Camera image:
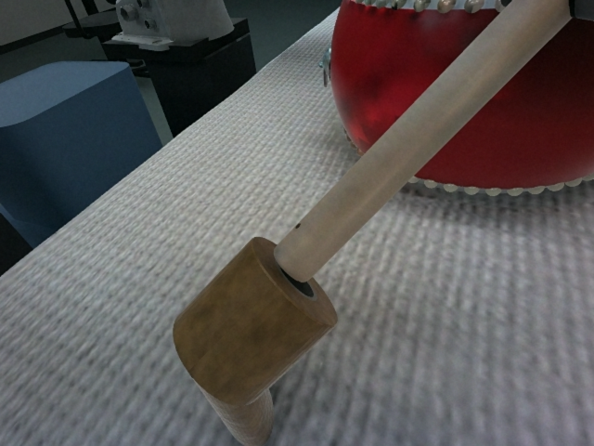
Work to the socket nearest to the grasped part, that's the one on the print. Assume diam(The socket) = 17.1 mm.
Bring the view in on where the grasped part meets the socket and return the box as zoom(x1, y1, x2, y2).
zoom(210, 150, 410, 350)
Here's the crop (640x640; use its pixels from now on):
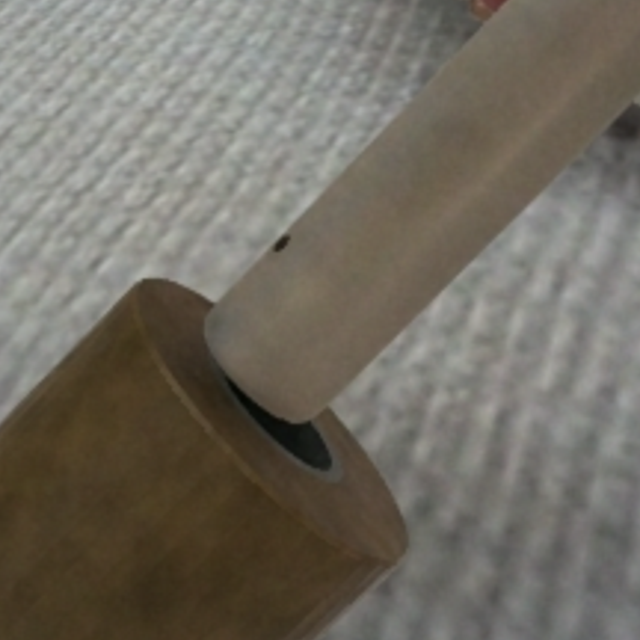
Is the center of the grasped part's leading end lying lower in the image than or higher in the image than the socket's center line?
Higher
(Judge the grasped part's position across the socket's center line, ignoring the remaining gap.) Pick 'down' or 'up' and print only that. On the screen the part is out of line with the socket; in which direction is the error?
up
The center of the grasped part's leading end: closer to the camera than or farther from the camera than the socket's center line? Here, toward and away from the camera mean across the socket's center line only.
Closer
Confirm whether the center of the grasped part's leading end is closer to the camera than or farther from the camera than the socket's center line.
Closer
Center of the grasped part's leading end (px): [248, 377]
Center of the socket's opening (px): [275, 410]
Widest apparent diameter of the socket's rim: 157 px
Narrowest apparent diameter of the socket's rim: 41 px
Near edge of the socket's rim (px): [261, 427]
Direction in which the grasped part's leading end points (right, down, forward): [-0.69, 0.71, 0.15]
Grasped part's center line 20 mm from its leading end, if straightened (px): [384, 241]
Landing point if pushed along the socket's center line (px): [233, 392]
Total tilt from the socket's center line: 1°
